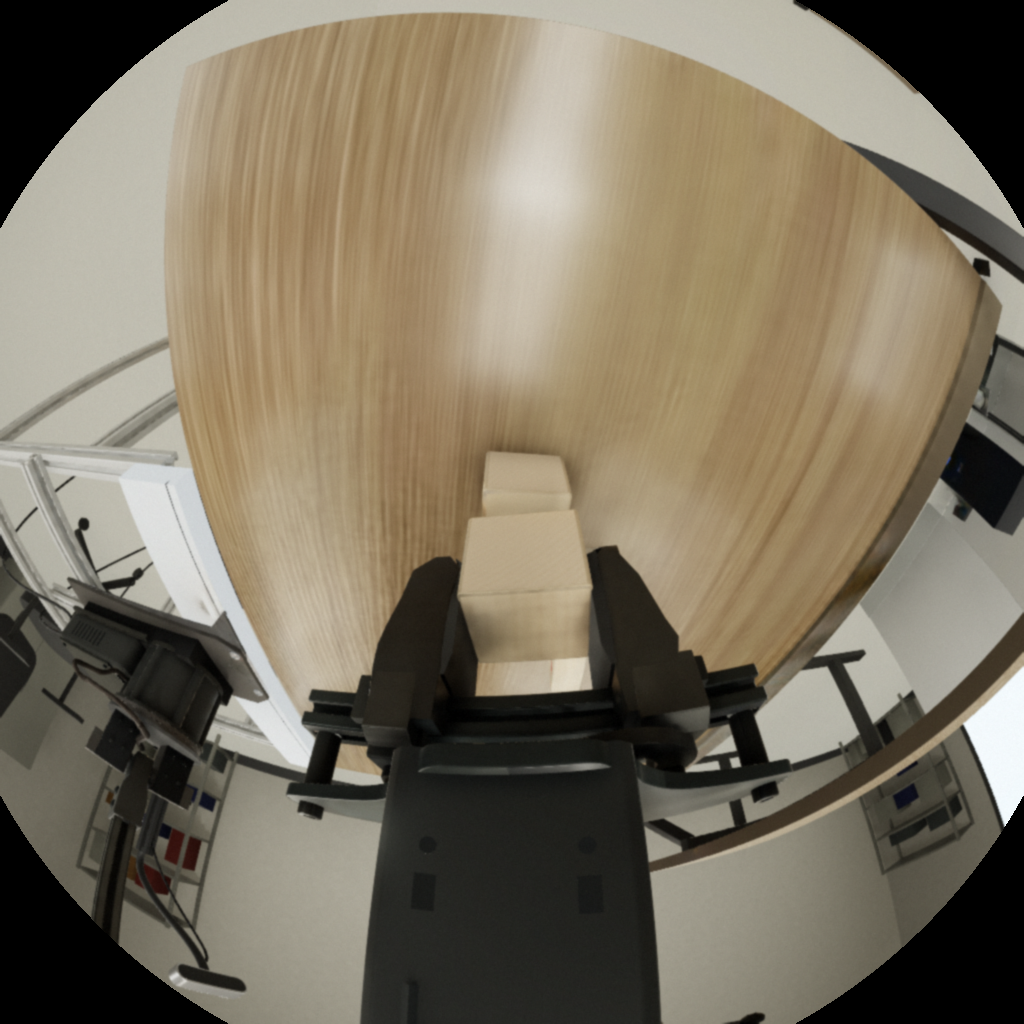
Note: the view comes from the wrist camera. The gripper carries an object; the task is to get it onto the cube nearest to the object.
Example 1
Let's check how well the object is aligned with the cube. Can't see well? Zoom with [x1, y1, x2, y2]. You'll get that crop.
[360, 370, 670, 680]
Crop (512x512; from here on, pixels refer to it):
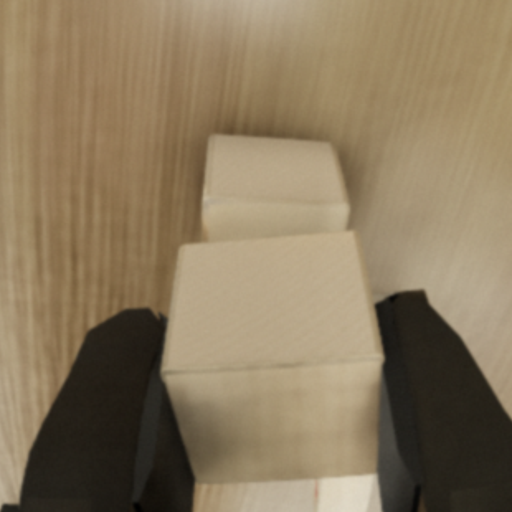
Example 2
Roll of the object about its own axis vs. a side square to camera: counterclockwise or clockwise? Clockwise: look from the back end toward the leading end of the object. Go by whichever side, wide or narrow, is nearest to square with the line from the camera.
counterclockwise
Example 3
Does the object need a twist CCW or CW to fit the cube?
It needs a 9.9° twist CW.
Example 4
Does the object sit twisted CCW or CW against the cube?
It sits twisted 9.9° CCW.
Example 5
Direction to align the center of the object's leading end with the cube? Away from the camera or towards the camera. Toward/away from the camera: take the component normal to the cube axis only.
away
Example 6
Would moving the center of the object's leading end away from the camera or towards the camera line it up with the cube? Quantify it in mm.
away, 9.2 mm
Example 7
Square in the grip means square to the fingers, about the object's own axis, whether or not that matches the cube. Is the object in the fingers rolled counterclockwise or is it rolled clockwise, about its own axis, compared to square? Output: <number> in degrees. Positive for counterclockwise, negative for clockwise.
-0.2
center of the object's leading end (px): (276, 302)
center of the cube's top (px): (272, 257)
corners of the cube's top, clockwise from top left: (202, 197), (352, 205), (333, 310), (199, 304)
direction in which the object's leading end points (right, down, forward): [0.00, -0.58, 0.81]
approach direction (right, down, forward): [-0.01, -0.58, 0.81]
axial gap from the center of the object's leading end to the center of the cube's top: 25.2 mm
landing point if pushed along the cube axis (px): (271, 223)
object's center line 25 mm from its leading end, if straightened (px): (282, 408)
